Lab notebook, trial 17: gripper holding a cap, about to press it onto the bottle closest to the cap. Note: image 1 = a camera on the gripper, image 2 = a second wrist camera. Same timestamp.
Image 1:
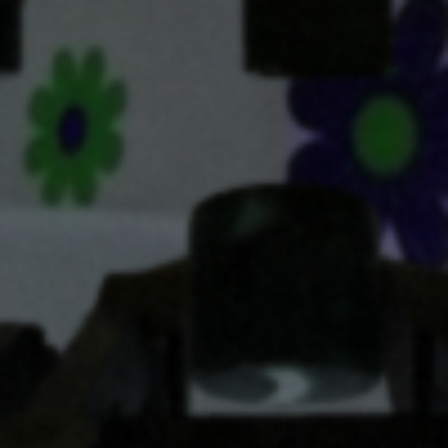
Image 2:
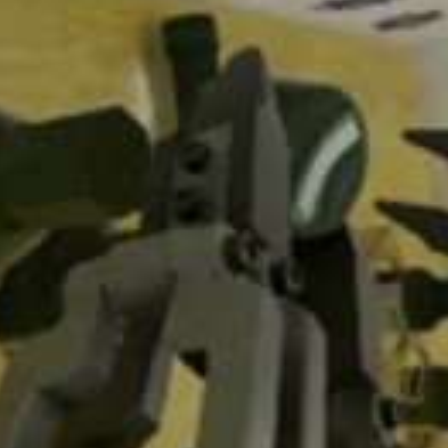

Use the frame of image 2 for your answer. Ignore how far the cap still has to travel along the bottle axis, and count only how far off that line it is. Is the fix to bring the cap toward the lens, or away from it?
Toward the lens, 9.2 mm.
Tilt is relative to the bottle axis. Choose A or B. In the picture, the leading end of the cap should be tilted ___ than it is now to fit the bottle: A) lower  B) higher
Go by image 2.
A
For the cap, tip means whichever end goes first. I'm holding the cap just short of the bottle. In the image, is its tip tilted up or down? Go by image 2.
Up
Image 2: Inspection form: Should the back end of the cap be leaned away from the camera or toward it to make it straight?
The back end should be leaned 15° away from the camera.
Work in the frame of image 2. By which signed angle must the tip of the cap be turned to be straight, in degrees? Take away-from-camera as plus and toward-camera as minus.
-15°
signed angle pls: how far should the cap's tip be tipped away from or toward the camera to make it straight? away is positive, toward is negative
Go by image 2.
-15°
